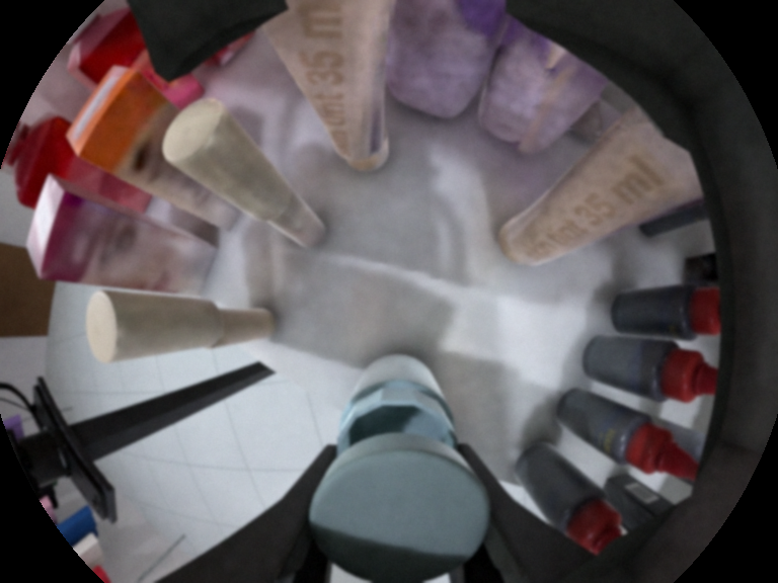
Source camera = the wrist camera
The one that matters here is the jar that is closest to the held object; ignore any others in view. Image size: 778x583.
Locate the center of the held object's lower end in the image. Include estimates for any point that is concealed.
[398, 499]
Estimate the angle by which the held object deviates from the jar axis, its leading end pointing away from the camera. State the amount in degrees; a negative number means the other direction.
+10
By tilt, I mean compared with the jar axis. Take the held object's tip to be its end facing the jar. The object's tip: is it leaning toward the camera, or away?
away
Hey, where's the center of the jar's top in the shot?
[396, 454]
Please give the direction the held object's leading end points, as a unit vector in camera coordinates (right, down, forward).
[0.00, 0.23, 0.97]
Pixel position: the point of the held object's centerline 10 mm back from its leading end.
[400, 517]
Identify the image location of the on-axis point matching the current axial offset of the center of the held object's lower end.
[396, 472]
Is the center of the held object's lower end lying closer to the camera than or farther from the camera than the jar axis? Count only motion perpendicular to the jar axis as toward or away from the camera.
farther
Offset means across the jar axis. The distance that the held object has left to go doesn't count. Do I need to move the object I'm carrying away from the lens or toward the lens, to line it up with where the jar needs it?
I need to move it toward the lens.
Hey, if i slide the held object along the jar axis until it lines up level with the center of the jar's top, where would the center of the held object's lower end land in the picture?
[398, 481]
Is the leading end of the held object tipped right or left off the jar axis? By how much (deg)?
2° left
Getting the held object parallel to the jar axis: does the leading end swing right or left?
right
